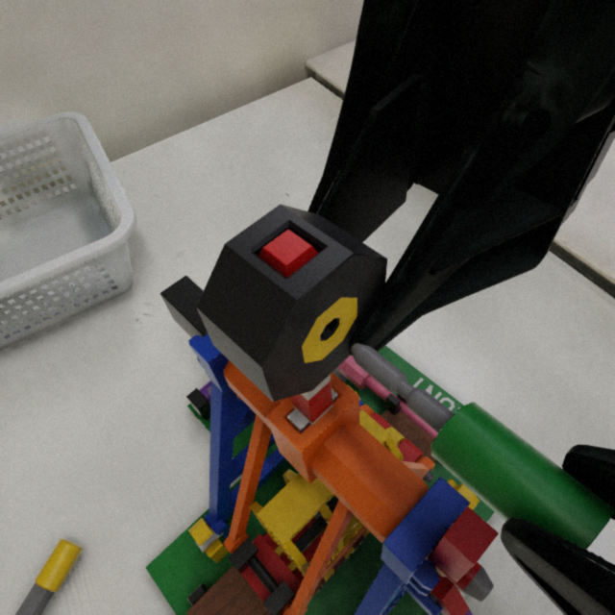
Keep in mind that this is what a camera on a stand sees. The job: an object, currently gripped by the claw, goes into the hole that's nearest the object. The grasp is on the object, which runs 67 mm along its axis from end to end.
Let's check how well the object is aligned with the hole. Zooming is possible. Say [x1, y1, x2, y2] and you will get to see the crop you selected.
[280, 280, 430, 430]
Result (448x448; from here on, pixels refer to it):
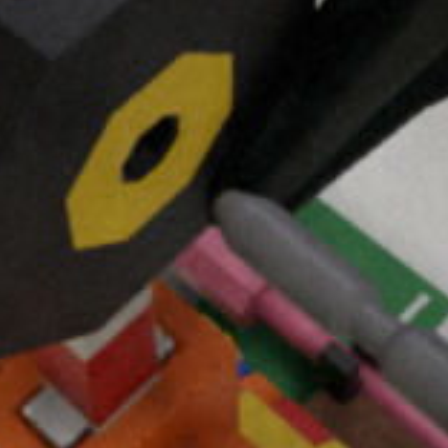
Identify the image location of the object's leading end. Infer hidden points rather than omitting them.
(221,201)
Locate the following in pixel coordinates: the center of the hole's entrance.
(152,150)
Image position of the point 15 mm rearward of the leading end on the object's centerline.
(342,301)
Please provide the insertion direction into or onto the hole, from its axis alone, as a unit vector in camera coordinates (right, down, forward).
[-0.70, -0.54, 0.46]
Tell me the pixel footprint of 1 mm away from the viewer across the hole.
4.2
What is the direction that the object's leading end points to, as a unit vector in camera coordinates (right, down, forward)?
[-0.64, -0.53, 0.56]
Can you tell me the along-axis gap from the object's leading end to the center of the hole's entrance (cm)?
0.9 cm
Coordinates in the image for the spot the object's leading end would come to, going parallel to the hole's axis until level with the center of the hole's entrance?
(152,147)
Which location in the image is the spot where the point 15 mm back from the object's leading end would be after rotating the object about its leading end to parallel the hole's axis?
(350,301)
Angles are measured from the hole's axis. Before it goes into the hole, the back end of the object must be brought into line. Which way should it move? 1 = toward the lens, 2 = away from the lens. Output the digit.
2
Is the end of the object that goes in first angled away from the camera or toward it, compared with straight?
away
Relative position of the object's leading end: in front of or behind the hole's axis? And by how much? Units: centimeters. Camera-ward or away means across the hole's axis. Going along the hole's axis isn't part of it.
in front, 0.1 cm
